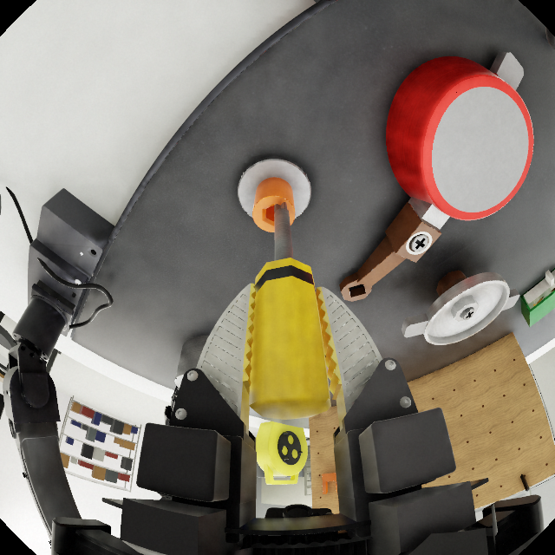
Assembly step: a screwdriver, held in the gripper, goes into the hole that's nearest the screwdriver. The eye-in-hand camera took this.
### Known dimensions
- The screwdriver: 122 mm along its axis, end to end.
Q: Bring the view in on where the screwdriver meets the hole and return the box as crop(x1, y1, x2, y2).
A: crop(240, 150, 340, 250)
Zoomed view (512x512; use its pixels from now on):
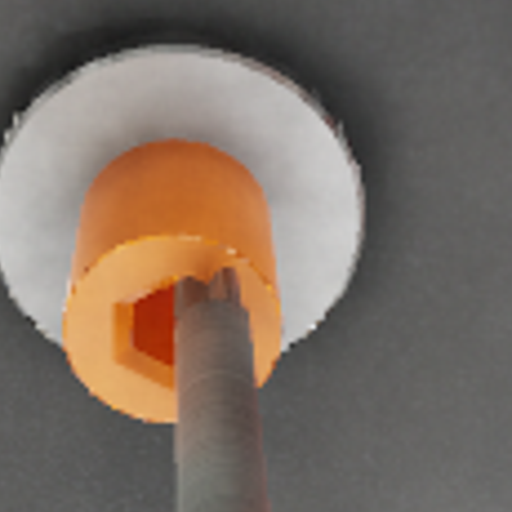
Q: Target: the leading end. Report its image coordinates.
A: (211, 292)
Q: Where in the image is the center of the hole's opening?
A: (172, 333)
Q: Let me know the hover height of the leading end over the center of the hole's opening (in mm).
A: 0.3
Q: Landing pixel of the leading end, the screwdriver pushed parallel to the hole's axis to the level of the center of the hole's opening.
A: (211, 291)
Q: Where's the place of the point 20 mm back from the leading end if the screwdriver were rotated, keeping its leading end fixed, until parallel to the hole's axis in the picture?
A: (213, 378)
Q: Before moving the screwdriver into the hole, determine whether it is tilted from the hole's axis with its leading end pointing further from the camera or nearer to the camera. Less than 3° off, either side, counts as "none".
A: none
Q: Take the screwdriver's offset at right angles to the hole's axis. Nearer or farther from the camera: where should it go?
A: farther
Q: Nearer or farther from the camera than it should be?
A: nearer
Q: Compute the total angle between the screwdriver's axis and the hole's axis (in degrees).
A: 1
